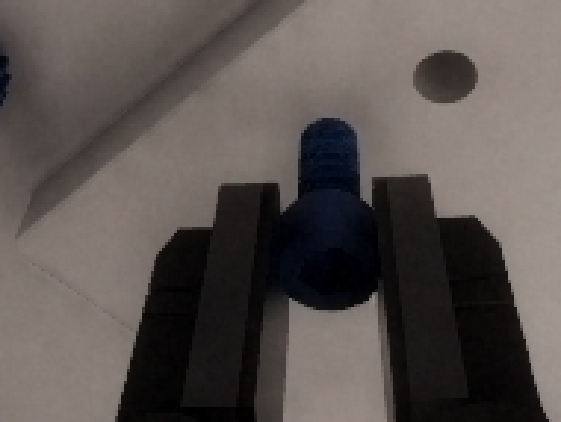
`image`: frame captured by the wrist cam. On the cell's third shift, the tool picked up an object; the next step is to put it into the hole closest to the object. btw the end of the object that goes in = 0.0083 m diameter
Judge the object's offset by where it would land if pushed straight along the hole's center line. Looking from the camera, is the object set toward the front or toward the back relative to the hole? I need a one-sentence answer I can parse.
It is set toward the back.
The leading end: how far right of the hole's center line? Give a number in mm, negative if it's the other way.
-17.0
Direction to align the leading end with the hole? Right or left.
Right
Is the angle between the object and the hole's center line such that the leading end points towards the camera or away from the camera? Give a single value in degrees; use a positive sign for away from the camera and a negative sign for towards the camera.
4
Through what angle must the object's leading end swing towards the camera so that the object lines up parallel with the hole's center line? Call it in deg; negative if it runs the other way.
4
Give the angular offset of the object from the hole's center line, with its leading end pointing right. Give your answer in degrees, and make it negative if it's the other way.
-1
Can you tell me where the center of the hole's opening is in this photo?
(445, 78)
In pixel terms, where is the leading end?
(329, 140)
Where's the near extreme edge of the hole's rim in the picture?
(445, 51)
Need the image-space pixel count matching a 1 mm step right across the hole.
7.0
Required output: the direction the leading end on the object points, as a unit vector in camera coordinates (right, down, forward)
[0.04, -0.51, 0.86]
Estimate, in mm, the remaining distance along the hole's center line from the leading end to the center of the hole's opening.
6.3 mm
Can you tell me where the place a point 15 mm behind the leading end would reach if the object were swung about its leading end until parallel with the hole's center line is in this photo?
(326, 211)
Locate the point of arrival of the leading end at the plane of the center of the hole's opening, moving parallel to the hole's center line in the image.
(329, 114)
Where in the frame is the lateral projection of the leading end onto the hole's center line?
(448, 104)
